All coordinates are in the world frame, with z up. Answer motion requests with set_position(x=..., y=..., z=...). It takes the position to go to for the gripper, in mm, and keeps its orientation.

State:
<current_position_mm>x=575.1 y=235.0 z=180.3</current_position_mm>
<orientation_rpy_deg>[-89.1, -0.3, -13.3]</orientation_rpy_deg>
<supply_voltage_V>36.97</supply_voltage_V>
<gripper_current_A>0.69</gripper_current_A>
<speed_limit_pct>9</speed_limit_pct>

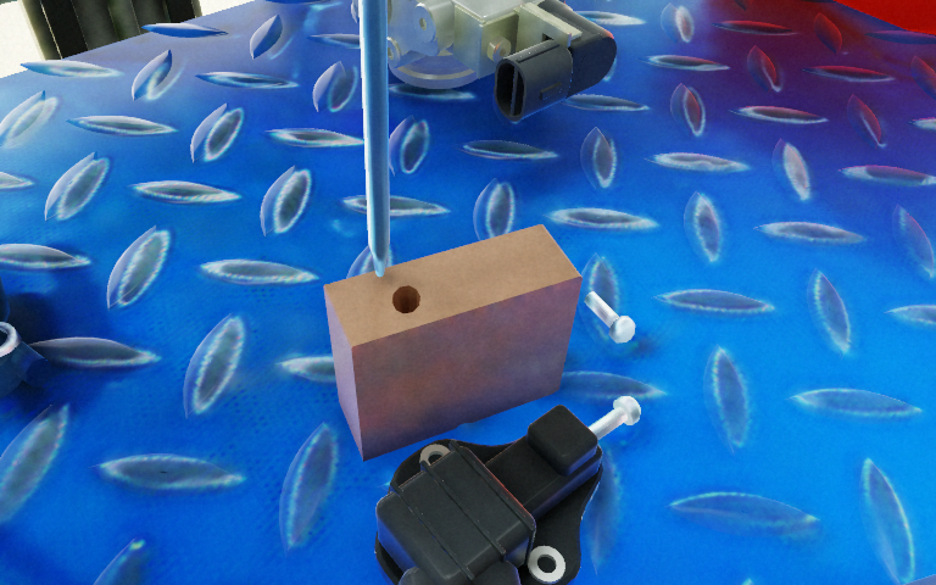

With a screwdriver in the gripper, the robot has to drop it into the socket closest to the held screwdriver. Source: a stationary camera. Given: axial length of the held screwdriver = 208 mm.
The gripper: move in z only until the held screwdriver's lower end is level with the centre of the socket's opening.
set_position(x=575.1, y=235.0, z=180.2)
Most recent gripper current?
0.69 A
